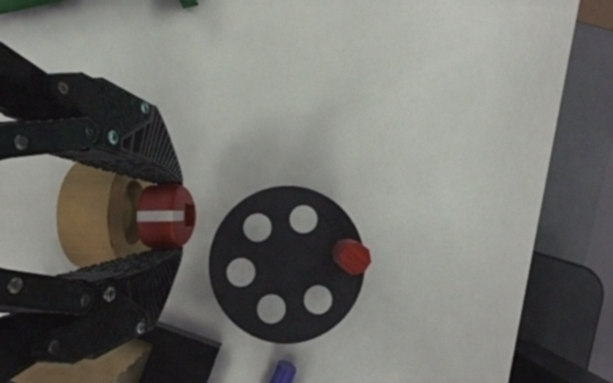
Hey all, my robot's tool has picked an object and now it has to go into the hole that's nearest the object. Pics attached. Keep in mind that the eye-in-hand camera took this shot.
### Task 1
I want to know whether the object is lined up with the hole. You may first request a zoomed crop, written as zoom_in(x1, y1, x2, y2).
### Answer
zoom_in(30, 110, 250, 330)
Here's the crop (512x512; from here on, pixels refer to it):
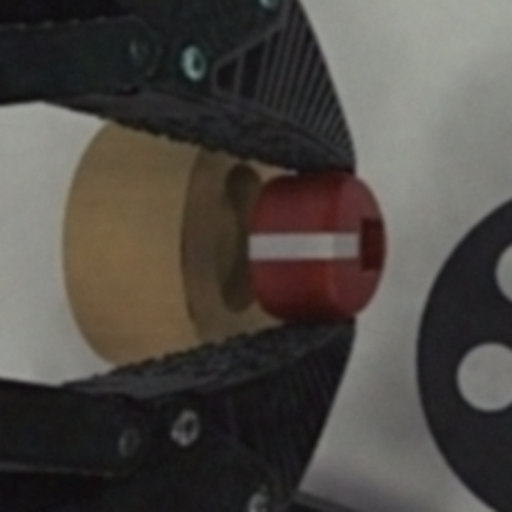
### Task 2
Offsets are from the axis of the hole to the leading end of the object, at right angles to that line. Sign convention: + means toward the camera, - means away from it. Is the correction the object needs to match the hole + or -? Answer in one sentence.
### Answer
The correction is -.
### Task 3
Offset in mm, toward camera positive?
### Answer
24.9 mm
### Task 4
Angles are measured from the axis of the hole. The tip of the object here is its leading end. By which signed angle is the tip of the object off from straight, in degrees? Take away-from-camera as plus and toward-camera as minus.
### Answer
+6°
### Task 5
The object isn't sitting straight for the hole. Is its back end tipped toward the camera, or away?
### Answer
Toward
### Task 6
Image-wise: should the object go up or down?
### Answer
Up
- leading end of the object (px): (282, 246)
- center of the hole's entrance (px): (246, 237)
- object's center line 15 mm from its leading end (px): (347, 245)
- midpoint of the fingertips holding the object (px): (333, 246)
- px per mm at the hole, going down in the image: 3.9
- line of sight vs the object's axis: 63 degrees
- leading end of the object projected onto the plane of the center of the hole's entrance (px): (199, 246)
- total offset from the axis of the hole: 25.0 mm
